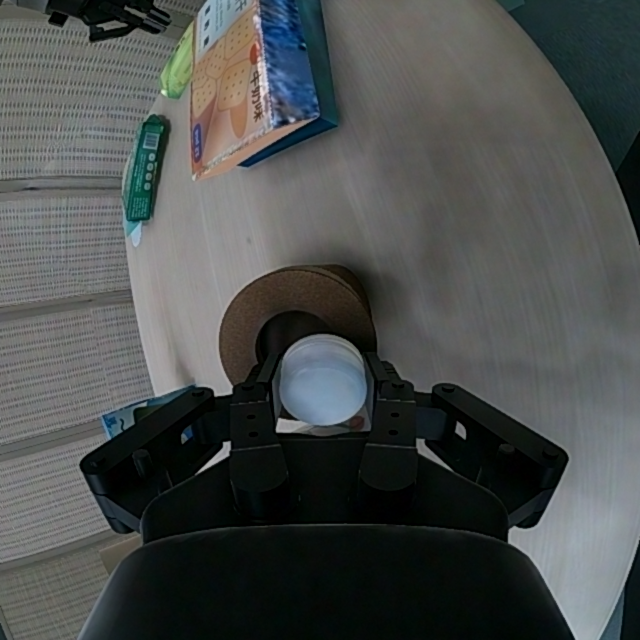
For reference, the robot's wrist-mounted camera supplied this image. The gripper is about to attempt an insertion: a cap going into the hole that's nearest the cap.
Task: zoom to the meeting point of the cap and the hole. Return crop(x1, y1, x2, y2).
crop(230, 210, 470, 450)
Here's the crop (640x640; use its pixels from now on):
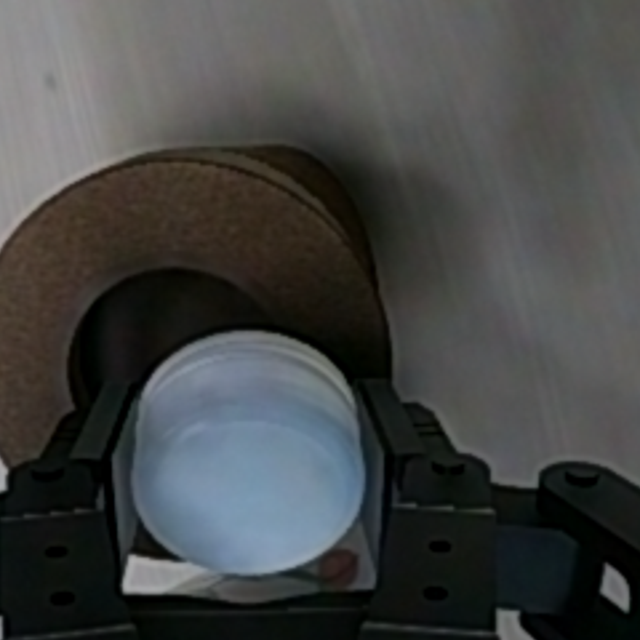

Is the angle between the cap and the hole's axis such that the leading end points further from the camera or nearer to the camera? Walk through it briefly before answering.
If it were straight, the cap would be seen about 22° from end-on
It's seen about 35° from end-on
Its rear end leans 35 - 22 = 13° further from the camera, so its leading end points nearer to the camera
=> nearer

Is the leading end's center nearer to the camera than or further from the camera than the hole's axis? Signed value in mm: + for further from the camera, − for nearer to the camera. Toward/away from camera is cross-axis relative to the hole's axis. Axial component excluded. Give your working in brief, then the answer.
Leading end at (247, 426), hole at (176, 377)
Gap along the axis ≈ 8.9 mm
Pushed straight in, it lands at (247, 409)
Its miss has a component of 21.3 px further from the camera
Scale that way ≈ 4.79 px/mm
Offset = 21.3 / 4.79 = 4.4 mm
=> 4.4

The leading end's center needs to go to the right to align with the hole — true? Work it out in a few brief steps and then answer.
Leading end at (247, 426), hole at (176, 377)
Gap along the axis ≈ 8.9 mm
Pushed straight in, it lands at (247, 409)
Its miss has a component of 75.4 px to the right
Scale that way ≈ 5.12 px/mm
Offset = 75.4 / 5.12 = 14.7 mm
=> no

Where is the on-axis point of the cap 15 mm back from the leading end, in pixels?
(248, 476)

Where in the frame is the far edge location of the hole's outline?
(162, 476)

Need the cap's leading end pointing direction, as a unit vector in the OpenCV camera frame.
[-0.01, -0.44, 0.90]

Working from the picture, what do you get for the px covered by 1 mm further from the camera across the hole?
4.8

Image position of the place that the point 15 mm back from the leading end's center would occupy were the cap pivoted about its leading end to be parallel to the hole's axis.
(246, 459)

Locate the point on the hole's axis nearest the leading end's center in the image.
(171, 392)
